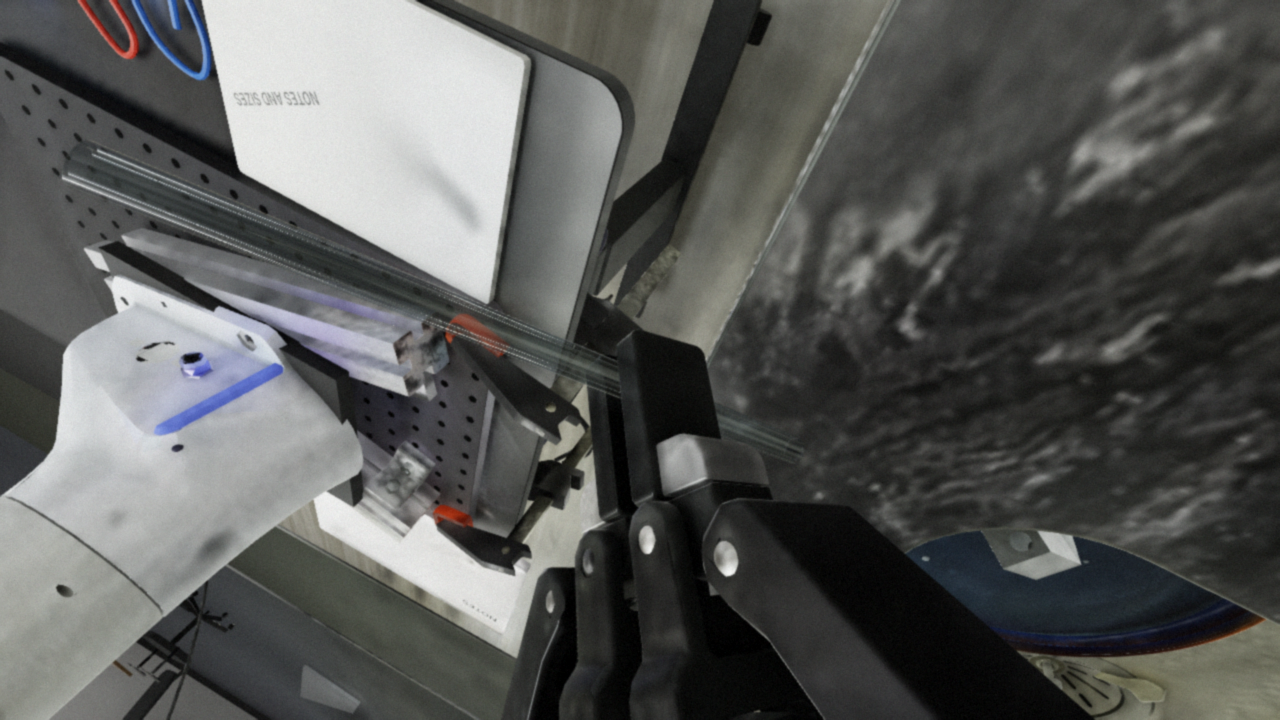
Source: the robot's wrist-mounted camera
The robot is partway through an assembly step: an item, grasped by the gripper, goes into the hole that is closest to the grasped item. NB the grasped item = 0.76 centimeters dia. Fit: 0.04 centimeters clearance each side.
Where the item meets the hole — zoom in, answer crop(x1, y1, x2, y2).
crop(710, 270, 1150, 710)
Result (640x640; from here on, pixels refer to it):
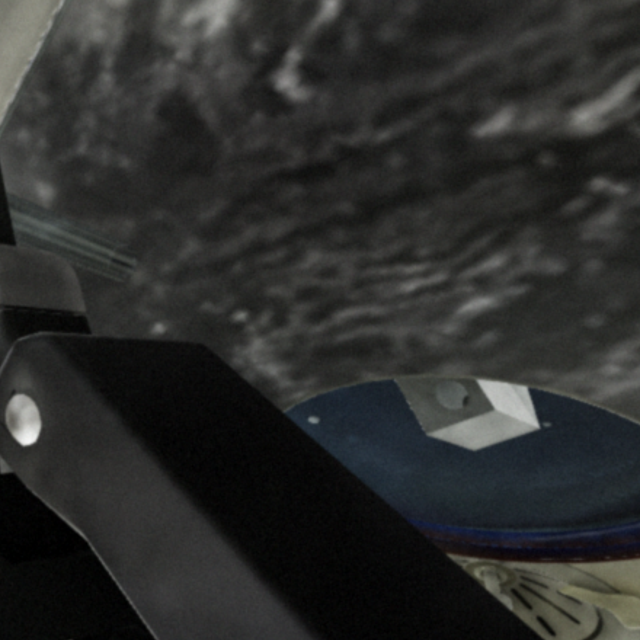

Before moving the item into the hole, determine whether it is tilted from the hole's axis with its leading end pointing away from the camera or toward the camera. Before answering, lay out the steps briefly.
If it were straight, the item would be seen about 38° from end-on
It's seen about 45° from end-on
Its back end leans 45 - 38 = 7° away from the camera, so its leading end points toward the camera
Answer: toward

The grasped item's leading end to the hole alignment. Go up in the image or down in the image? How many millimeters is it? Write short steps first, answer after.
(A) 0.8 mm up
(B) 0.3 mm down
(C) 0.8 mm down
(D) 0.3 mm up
Leading end at (123, 262), hole at (451, 394)
Gap along the axis ≈ 166.0 mm
Pushed straight in, it lands at (450, 397)
Its miss has a component of 2.6 px down in the image
Scale that way ≈ 3.26 px/mm
Offset = 2.6 / 3.26 = 0.8 mm
Answer: A
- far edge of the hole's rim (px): (436, 388)
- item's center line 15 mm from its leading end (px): (65, 239)
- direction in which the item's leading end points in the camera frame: [0.82, 0.35, 0.44]
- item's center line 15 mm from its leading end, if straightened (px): (71, 241)
